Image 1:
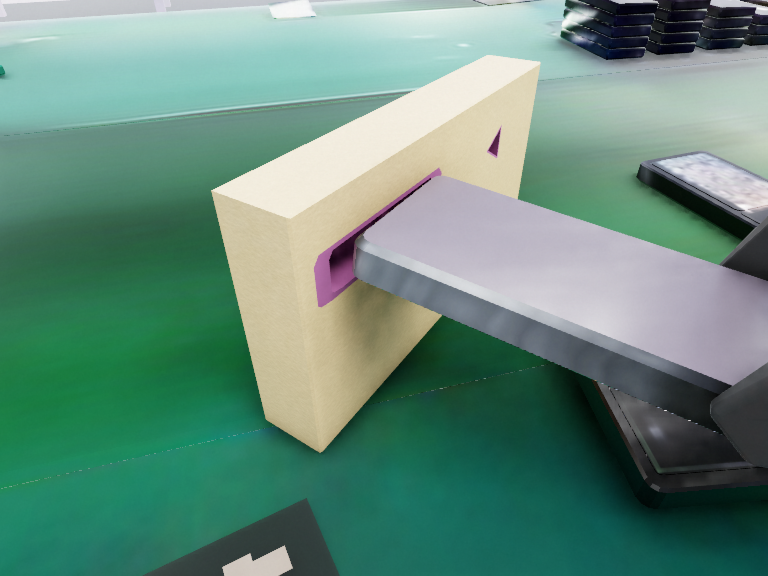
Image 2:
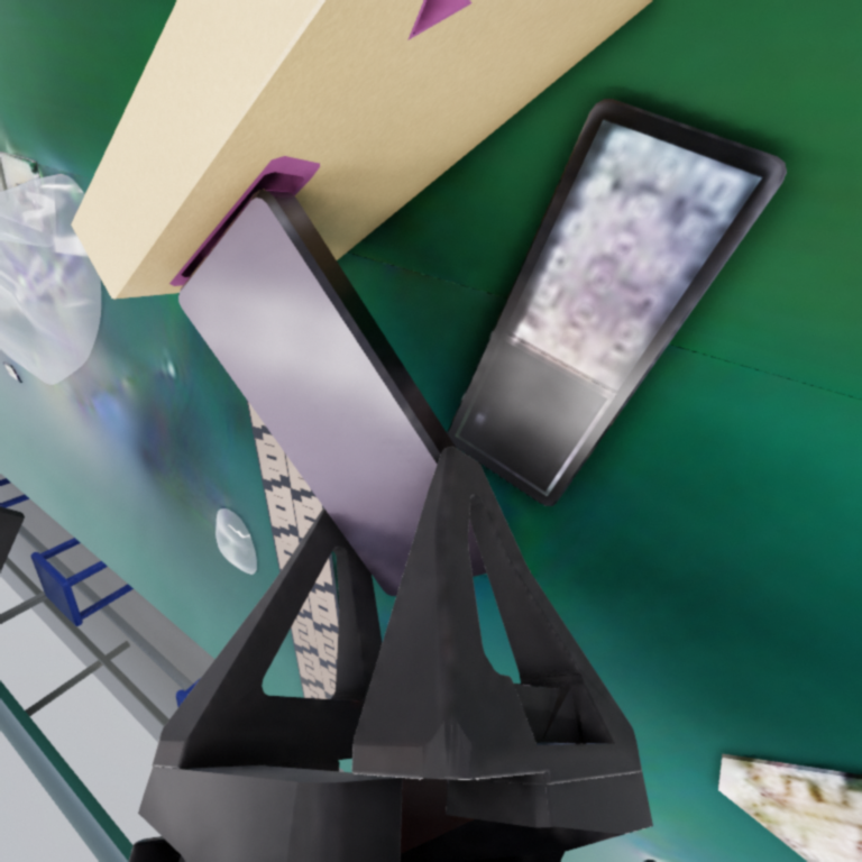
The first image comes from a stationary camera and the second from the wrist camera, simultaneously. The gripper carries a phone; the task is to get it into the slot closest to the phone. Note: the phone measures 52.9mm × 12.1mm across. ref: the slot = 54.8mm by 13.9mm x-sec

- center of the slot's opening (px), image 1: [387, 230]
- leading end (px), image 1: [395, 217]
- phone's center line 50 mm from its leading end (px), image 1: [566, 280]
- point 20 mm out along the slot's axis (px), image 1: [446, 250]
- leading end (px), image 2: [224, 244]
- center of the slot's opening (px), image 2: [237, 231]
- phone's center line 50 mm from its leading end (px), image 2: [322, 388]
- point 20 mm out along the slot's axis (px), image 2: [269, 293]
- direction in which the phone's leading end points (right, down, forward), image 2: [-0.54, -0.83, -0.15]
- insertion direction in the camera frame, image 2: [-0.43, -0.90, -0.12]
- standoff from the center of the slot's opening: 3.6 mm
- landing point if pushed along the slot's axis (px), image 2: [218, 233]
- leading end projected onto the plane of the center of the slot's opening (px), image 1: [385, 214]
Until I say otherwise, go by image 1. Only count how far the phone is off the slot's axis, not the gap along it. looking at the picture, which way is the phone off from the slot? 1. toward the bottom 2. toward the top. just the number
2
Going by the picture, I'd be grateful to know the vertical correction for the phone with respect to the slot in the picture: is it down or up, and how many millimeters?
Down, 4.3 mm
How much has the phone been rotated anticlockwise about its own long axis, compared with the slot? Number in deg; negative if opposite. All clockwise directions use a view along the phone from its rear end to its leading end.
-4
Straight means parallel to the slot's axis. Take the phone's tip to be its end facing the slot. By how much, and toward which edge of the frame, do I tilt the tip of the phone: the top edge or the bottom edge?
2° toward the bottom edge
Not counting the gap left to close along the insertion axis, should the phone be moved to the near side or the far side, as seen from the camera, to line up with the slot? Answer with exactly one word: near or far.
far
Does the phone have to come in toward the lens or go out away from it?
out
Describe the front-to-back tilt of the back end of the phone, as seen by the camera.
Leaning away from the camera
